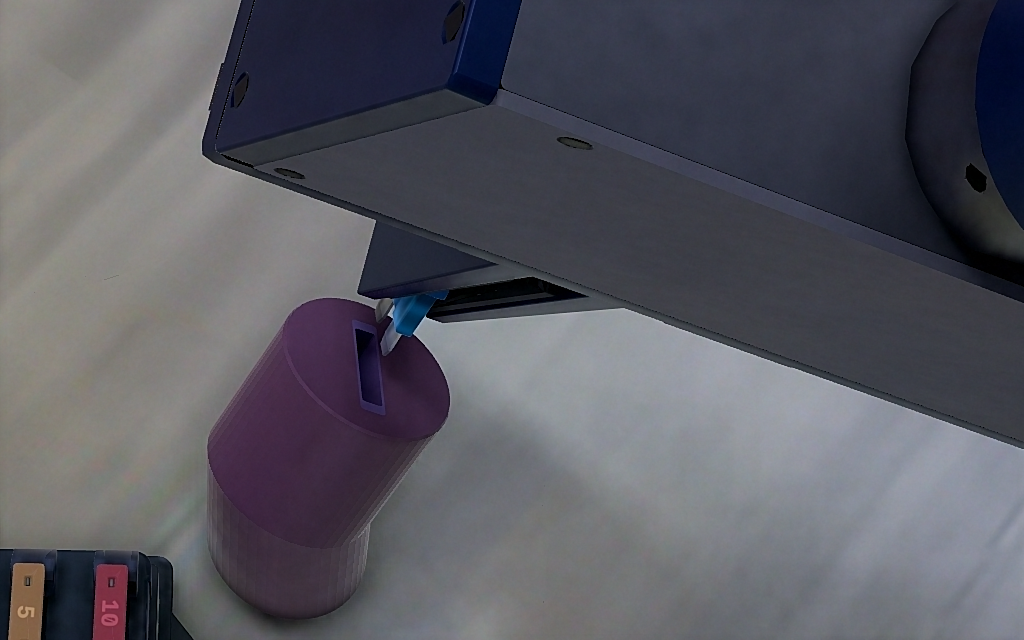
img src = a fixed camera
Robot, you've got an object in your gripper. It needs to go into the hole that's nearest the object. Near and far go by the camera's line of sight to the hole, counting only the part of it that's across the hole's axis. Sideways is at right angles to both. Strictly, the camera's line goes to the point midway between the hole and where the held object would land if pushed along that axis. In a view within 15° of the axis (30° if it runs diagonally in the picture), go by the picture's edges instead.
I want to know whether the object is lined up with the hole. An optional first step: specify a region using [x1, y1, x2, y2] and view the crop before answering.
[260, 220, 490, 450]
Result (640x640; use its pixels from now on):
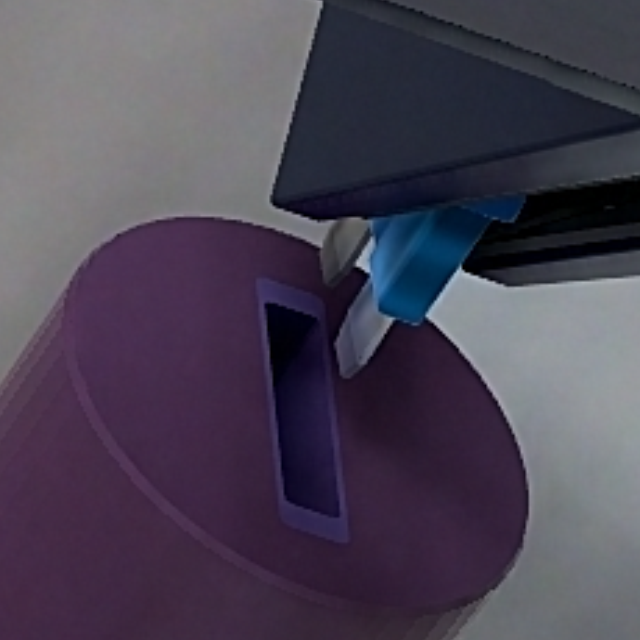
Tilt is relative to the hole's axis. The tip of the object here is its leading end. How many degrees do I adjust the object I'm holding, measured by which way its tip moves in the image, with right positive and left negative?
-3°
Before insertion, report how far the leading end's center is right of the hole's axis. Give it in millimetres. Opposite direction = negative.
-1.8
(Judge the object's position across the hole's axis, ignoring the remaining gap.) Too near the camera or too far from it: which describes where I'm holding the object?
Too far from it.
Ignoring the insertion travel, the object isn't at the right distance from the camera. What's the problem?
It's too far from the camera.
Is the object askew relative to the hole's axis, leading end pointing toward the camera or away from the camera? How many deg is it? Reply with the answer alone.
toward, 5°
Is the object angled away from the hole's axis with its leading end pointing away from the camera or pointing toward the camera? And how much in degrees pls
toward, 5°
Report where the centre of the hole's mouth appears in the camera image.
(302, 408)
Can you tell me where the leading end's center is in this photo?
(333, 315)
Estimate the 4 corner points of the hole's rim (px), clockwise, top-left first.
(264, 299), (319, 318), (341, 520), (284, 501)
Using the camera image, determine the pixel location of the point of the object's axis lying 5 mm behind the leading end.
(370, 258)
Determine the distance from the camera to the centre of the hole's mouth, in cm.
57.5 cm
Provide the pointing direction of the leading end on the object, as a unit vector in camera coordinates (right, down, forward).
[-0.48, 0.73, 0.49]
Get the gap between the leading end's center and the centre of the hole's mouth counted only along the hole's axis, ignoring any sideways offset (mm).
4.4 mm
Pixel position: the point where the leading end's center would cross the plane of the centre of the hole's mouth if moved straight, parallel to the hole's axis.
(301, 360)
